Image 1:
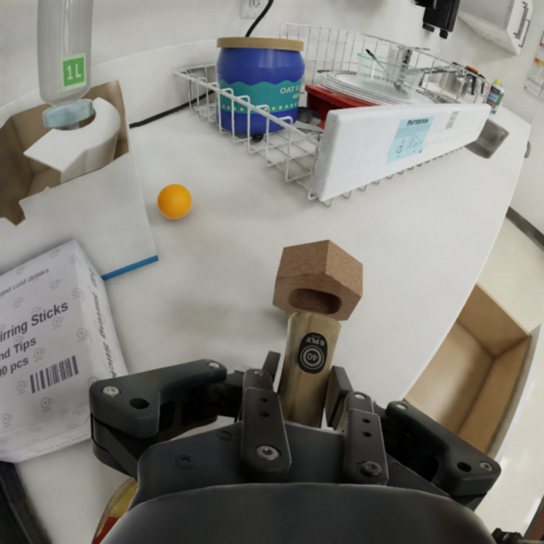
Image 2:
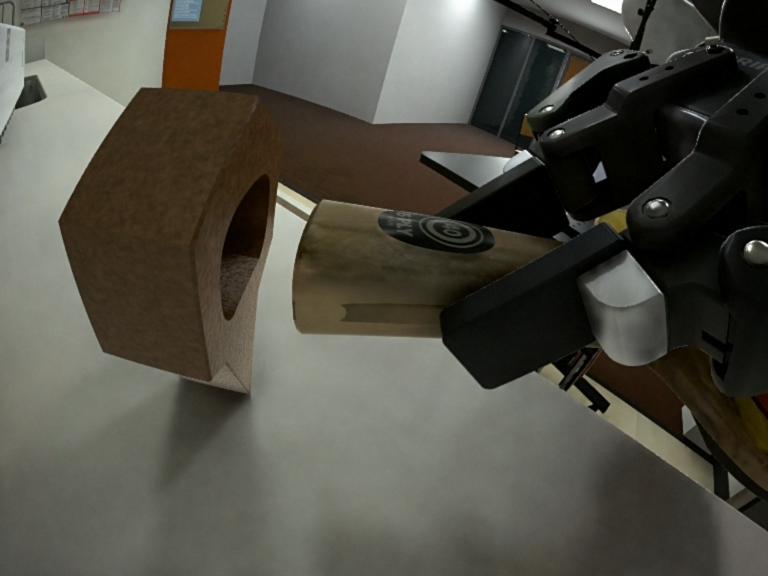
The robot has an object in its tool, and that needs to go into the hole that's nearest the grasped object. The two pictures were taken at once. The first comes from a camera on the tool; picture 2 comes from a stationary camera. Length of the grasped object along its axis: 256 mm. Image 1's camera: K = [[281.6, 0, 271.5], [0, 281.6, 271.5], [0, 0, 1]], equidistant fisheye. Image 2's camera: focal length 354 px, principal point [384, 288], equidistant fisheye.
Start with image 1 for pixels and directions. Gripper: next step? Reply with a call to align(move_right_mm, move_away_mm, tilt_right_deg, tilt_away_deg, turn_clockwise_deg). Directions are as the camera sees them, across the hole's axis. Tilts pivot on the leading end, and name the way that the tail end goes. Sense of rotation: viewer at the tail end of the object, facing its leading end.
align(-2.3, -4.8, 2, 8, 0)

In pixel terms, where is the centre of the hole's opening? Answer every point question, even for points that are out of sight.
[314, 301]

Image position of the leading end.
[315, 323]

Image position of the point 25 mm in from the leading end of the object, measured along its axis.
[308, 356]

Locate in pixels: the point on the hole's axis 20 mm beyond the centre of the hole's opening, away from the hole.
[310, 328]

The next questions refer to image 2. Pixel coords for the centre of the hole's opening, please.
[248, 240]

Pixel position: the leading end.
[306, 260]

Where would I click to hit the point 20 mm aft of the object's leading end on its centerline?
[391, 270]

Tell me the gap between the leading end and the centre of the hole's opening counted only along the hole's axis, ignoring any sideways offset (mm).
14

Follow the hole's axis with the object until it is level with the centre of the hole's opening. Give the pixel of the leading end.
[251, 249]

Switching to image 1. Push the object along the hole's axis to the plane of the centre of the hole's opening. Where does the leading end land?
[317, 305]
